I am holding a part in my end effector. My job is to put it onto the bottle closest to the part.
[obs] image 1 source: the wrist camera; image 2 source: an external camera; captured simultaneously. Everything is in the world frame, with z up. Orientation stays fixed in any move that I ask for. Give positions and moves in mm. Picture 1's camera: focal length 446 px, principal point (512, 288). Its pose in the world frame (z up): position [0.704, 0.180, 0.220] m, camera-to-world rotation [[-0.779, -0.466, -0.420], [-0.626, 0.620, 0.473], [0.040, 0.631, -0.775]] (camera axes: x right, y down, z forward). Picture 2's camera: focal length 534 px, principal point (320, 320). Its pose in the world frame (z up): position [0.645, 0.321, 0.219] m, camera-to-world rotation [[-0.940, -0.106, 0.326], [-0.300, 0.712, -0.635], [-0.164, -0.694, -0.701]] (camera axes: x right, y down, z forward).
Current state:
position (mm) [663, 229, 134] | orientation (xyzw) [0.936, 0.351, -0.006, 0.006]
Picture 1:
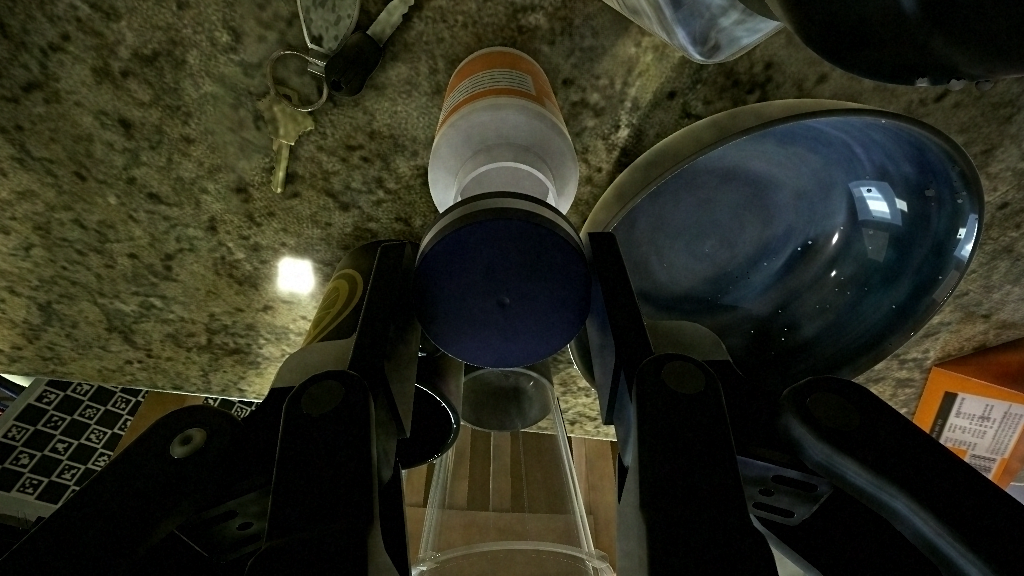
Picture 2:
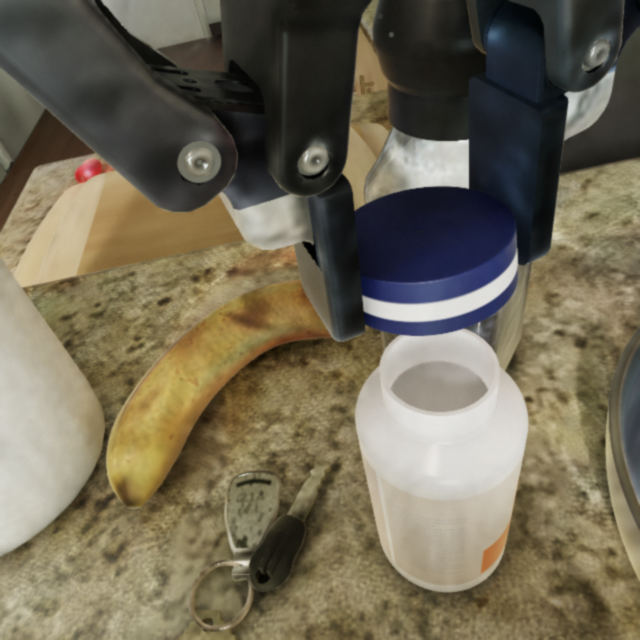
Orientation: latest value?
[0.936, 0.351, -0.006, 0.006]

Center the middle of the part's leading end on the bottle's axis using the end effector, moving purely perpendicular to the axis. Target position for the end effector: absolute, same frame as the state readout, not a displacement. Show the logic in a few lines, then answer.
Now at [663, 229, 134]
Move by [-3, 0, 0]
x: 663 - 3 = 660
y: 229 + 0 = 229
z: 134 + 0 = 134
Answer: [660, 229, 134]
